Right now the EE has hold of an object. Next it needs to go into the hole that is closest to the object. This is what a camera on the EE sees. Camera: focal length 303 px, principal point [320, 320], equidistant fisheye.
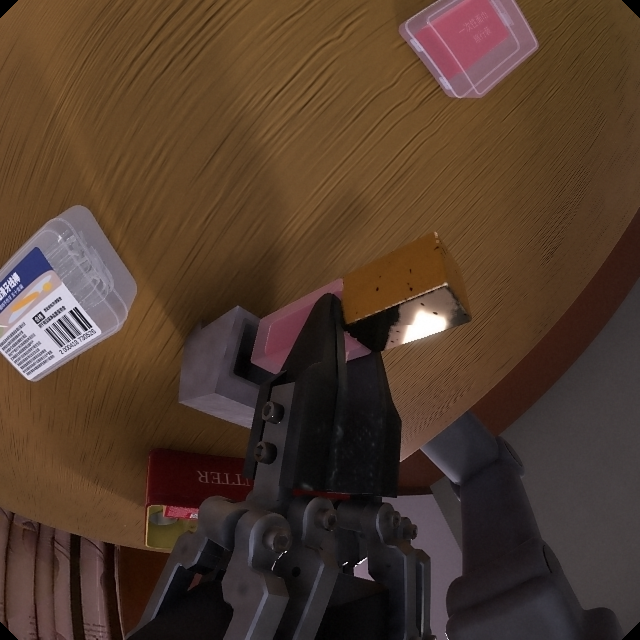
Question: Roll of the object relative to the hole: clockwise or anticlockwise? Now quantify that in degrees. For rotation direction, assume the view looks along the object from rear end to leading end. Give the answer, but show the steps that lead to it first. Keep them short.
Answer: Across its leading end, its midline runs from [267, 371] to [276, 329]
Matched to the hole, that would run from [268, 371] to [276, 329]
So it's rolled about 0°
Answer: 0°
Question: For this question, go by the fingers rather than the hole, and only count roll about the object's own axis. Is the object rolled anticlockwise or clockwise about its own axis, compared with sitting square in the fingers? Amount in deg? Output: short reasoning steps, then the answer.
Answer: Across its leading end, its midline runs from [267, 371] to [276, 329]
Square in the fingers, that would run from [267, 371] to [276, 329]
So it's rolled about 0°
Answer: 0°
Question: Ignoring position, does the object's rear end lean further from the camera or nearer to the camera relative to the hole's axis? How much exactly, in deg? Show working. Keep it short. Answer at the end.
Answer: Leading end at [272, 349]
50 mm back along its center line: [369, 310]
If it were straight, that would be at [368, 312]
The difference has a component of 1.1 px further from the camera
At about 1.48 px/mm, that's 1.1 / 1.48 = 0.7 mm
Its rear end leans asin(0.7 / 50) = 1° that way, so its leading end points nearer to the camera
Answer: further, 1°
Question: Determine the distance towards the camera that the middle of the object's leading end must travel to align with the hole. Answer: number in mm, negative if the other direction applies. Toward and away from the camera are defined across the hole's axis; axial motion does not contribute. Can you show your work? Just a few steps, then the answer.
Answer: Leading end at [272, 349], hole at [261, 357]
Gap along the axis ≈ 9.4 mm
Pushed straight in, it lands at [259, 354]
Its miss has a component of 0.1 px nearer to the camera
Scale that way ≈ 1.71 px/mm
Offset = 0.1 / 1.71 = 0.1 mm
Answer: -0.1
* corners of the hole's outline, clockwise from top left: [246, 322], [285, 344], [276, 392], [232, 373]
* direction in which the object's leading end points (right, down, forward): [-0.73, 0.32, 0.61]
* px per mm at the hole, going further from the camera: 1.7
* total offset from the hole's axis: 1.6 mm
